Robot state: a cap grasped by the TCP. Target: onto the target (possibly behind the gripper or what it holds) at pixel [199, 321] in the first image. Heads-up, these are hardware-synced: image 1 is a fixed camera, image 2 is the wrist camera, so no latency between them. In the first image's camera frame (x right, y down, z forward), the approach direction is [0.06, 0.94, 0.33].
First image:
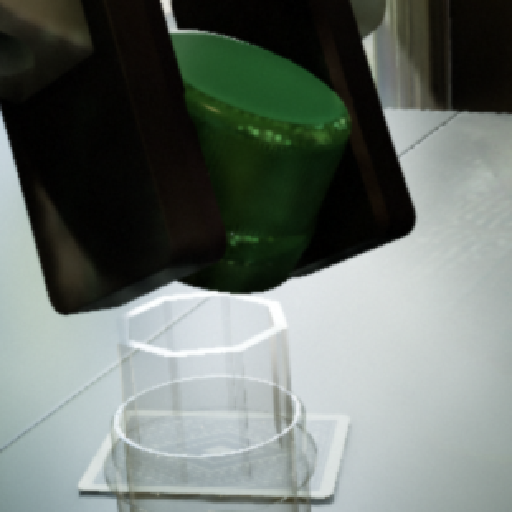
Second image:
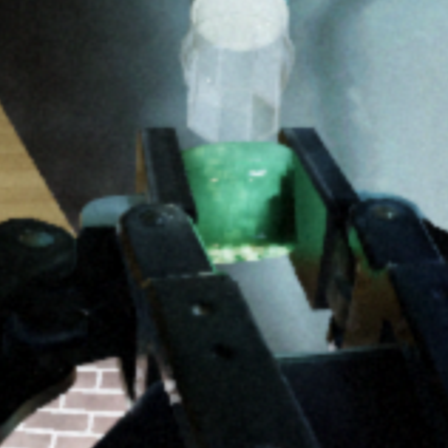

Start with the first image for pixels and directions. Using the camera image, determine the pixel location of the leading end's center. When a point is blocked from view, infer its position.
(189, 232)
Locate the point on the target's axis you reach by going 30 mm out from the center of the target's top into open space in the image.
(179, 64)
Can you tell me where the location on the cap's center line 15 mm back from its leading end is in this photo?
(233, 115)
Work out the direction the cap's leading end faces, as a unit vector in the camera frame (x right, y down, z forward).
[-0.34, 0.83, 0.44]
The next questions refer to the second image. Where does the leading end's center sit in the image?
(229, 157)
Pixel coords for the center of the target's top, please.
(233, 117)
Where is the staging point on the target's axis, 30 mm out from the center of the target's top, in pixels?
(224, 238)
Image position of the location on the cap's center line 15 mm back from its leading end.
(234, 231)
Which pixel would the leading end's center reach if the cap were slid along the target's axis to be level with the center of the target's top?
(232, 116)
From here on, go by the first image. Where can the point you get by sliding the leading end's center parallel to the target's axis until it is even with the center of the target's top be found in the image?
(196, 322)
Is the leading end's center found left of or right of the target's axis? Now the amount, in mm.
0 mm
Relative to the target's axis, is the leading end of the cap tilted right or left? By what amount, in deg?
left, 23°
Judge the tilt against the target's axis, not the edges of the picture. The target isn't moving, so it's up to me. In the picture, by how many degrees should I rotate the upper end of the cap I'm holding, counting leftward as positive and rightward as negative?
23°
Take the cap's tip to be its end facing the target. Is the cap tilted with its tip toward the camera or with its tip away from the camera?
It's tilted 11° with its tip away from the camera.
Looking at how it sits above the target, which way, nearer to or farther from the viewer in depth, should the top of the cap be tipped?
Away from the viewer
